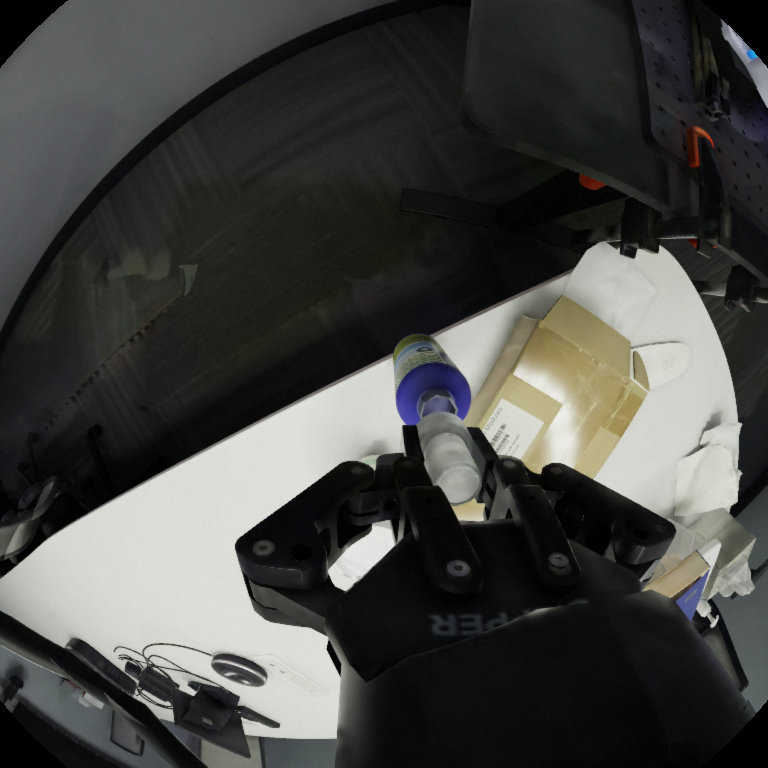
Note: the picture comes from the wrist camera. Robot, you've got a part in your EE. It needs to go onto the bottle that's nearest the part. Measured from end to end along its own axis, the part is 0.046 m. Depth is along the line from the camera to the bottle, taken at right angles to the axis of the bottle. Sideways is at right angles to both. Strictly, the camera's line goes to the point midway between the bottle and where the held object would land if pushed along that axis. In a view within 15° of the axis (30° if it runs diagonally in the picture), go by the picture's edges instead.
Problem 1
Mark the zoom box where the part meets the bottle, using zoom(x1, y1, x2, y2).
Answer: zoom(370, 360, 530, 520)
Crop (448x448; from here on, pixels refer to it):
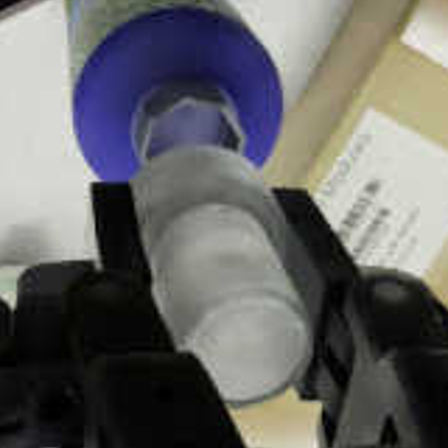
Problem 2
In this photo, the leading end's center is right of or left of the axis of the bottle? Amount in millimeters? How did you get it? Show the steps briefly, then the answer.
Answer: Leading end at [194, 219], bottle at [193, 149]
Gap along the axis ≈ 35.3 mm
Pushed straight on, it lands at [170, 146]
Its miss has a component of 20.5 px left
Scale that way ≈ 4.7 px/mm
Offset = 20.5 / 4.7 = 4.4 mm
Final answer: Left, 4.4 mm
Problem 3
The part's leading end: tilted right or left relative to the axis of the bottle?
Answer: Left
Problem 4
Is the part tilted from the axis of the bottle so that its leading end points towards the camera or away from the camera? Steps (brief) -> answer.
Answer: Leading end at [194, 219]
30 mm back along its center line: [227, 299]
If it were straight, that would be at [223, 307]
The difference has a component of 5.9 px towards the camera
At about 5.5 px/mm, that's 5.9 / 5.5 = 1.1 mm
Its back end leans asin(1.1 / 30) = 2° that way, so its leading end points away from the camera
Final answer: Away
